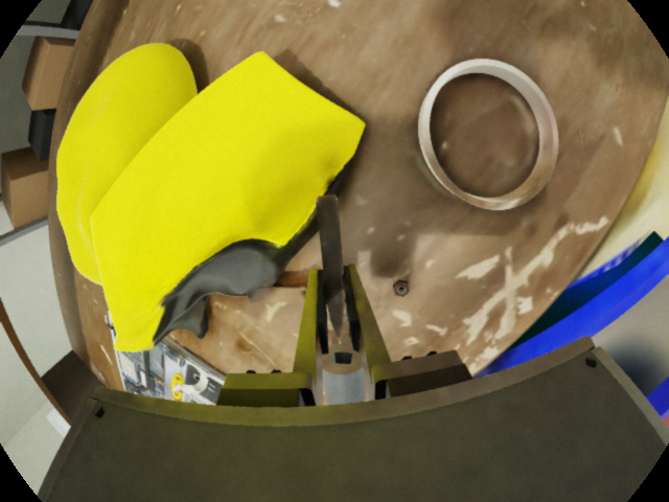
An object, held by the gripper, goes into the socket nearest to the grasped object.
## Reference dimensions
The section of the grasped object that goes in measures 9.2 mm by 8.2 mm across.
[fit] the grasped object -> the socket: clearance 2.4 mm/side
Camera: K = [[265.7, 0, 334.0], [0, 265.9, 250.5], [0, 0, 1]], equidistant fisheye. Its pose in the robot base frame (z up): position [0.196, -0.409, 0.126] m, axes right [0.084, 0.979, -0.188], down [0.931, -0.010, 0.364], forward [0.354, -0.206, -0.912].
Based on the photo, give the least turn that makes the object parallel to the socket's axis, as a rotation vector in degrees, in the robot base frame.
[0, -16, 4]

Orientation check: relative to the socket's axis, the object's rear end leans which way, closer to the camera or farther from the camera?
closer

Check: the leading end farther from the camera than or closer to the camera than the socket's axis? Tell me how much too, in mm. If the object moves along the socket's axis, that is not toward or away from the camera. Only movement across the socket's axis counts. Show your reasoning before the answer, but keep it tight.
Leading end at [339, 338], socket at [342, 357]
Gap along the axis ≈ 20.3 mm
Pushed straight in, it lands at [341, 359]
Its miss has a component of 1.6 px closer to the camera
Scale that way ≈ 0.91 px/mm
Offset = 1.6 / 0.91 = 1.8 mm
Final answer: closer, 1.8 mm

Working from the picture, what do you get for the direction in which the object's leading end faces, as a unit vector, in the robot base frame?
[0.96, -0.06, -0.27]

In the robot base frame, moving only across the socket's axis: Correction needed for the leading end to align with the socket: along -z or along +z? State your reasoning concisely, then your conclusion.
Move right ≈ 0.7 mm, along [0.00, 0.97, -0.23]
Move farther from the camera ≈ 1.8 mm, along [0.00, -0.23, -0.97]
z: 0.7 × -0.23 + 1.8 × -0.97 = -1.9 mm
Final answer: -z

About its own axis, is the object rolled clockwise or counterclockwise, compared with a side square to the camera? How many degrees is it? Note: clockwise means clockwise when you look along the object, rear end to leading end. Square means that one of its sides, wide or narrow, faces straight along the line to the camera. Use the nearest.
Unclear from this view: probably between 24° clockwise and 6° counterclockwise. I'd look again from closer, or from another side.

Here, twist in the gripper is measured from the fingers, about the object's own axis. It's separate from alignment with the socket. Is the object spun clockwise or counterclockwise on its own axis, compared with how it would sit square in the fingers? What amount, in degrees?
Unclear from this view: probably between 19° clockwise and 11° counterclockwise. A closer look or another angle would help.

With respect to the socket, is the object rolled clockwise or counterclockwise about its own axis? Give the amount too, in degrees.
Unclear from this view: somewhere between 2° clockwise and 27° counterclockwise. I'd look again from closer, or from another side.

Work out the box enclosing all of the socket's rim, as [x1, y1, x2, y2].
[332, 351, 352, 363]

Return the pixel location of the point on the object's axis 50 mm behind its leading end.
[334, 288]
